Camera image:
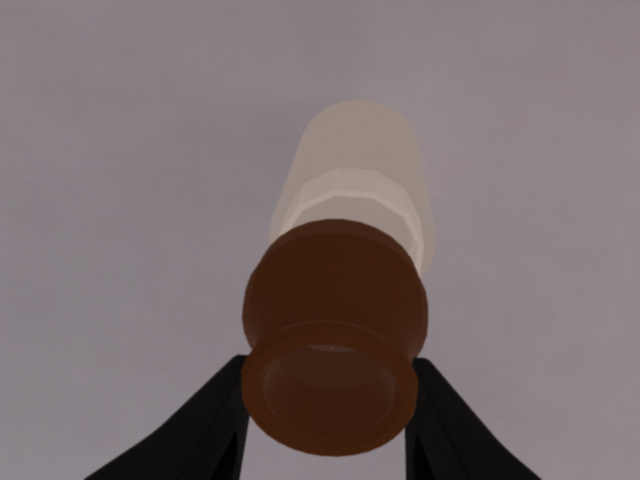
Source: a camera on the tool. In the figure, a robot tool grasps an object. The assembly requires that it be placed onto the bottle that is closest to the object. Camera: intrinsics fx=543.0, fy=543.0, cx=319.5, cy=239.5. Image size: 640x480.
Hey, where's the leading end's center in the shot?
(336, 290)
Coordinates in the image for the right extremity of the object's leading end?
(418, 298)
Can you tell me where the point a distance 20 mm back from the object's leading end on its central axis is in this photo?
(332, 348)
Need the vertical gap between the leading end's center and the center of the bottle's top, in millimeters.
4.9
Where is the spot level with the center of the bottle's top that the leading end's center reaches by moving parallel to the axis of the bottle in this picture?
(338, 279)
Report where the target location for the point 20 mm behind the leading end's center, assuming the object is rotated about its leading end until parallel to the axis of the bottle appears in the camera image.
(330, 346)
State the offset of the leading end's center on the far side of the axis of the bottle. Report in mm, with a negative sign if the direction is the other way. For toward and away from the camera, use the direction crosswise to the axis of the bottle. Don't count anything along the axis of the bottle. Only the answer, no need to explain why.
6.9
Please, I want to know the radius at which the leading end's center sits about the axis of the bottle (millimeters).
7.3
